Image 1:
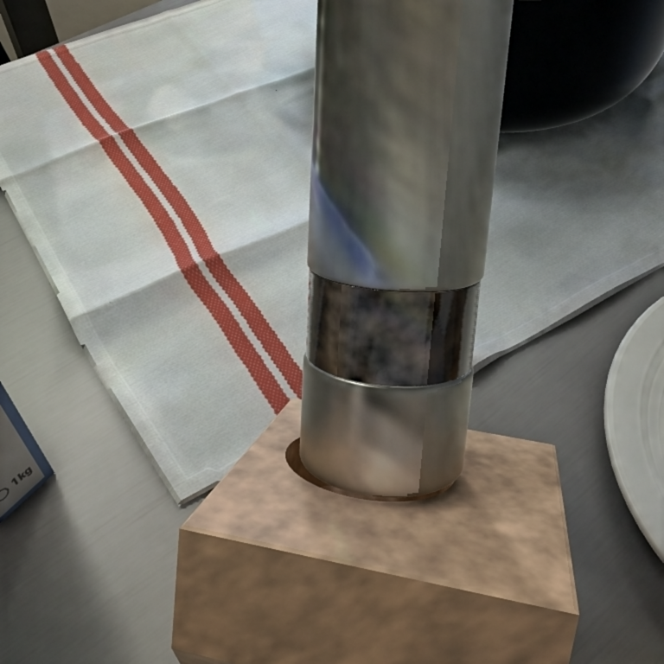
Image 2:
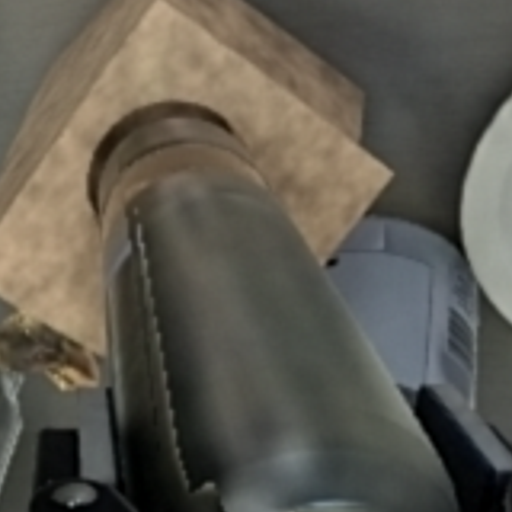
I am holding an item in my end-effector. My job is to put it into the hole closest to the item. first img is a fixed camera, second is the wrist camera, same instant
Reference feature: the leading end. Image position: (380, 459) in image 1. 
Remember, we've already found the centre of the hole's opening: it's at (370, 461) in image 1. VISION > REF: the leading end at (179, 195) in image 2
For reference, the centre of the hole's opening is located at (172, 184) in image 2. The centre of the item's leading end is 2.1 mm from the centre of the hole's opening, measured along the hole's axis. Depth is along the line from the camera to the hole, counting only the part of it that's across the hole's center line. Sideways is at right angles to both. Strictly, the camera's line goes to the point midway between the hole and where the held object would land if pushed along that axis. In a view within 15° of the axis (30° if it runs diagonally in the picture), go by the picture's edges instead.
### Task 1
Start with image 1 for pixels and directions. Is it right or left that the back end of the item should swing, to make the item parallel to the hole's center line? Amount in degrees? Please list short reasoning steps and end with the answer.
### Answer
Leading end at (380, 459)
50 mm back along its center line: (391, 314)
If it were straight, that would be at (400, 313)
The difference has a component of 8.9 px left
At about 3.2 px/mm, that's 8.9 / 3.2 = 2.8 mm
Its back end leans asin(2.8 / 50) = 3° that way, so its leading end points right
Answer: Right, 3 degrees

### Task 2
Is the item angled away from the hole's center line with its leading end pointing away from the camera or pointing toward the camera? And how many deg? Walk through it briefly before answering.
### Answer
If it were straight, the item would be seen about 67° from end-on
It's seen about 64° from end-on
Its back end leans 67 - 64 = 3° toward the camera, so its leading end points away from the camera
Answer: Away, 3 degrees

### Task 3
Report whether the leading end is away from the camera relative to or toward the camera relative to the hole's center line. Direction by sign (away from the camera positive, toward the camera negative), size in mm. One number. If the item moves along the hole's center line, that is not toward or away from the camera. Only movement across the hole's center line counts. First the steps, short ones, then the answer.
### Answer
Image 1: leading end at (380, 459), hole at (370, 461)
Image 2: leading end at (179, 195), hole at (172, 184)
Let g be the gap along the axis, d the offset away from image 1's camera, and s the offset to the right in image 1
s ≈ 3.5 mm
In image 1 it looks 1.2 mm out along the axis: 0.92 g + 0.4 d = 1.2
In image 2 it looks 0.1 mm across the axis (right is positive): 0.87 d + 0.49 s = 0.1
Solving: g = 2.1 mm, d = -1.9 mm
Answer: -1.9

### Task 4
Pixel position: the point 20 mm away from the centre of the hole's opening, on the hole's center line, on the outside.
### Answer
(377, 405)

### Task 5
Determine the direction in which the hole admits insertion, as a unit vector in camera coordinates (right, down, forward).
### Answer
[-0.11, 0.96, 0.25]

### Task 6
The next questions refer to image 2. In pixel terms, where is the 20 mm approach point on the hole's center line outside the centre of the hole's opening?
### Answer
(182, 200)

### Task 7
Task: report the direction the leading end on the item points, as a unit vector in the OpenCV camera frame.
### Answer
[0.00, -0.45, 0.89]

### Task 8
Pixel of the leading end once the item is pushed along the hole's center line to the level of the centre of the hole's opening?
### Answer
(178, 193)

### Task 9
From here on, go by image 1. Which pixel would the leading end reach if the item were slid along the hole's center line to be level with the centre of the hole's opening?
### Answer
(380, 465)
